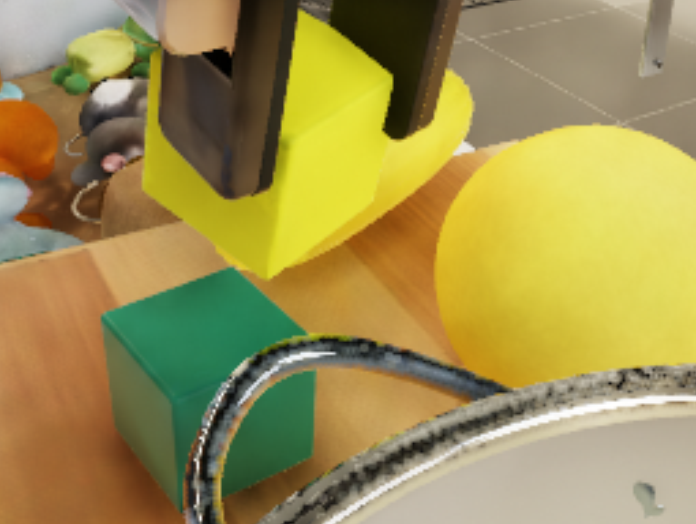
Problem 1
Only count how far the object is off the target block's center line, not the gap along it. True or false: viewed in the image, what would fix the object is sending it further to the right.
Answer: False
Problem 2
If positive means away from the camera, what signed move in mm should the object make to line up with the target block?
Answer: -8 mm
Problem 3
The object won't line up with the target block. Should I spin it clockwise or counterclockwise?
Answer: Spin it 16° clockwise.
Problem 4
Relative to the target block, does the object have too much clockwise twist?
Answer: No.
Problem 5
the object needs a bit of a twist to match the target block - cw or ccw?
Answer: cw
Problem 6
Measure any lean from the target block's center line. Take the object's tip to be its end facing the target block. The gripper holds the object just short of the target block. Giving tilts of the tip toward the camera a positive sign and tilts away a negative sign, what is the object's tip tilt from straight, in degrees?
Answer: -12°
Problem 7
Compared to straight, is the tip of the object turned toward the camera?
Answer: No
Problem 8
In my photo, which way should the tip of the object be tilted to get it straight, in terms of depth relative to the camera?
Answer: Toward the camera
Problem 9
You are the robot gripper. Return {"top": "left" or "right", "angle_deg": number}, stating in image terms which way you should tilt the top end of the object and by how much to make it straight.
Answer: {"top": "left", "angle_deg": 7}
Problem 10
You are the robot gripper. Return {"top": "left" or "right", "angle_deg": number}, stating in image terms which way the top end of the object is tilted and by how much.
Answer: {"top": "right", "angle_deg": 7}
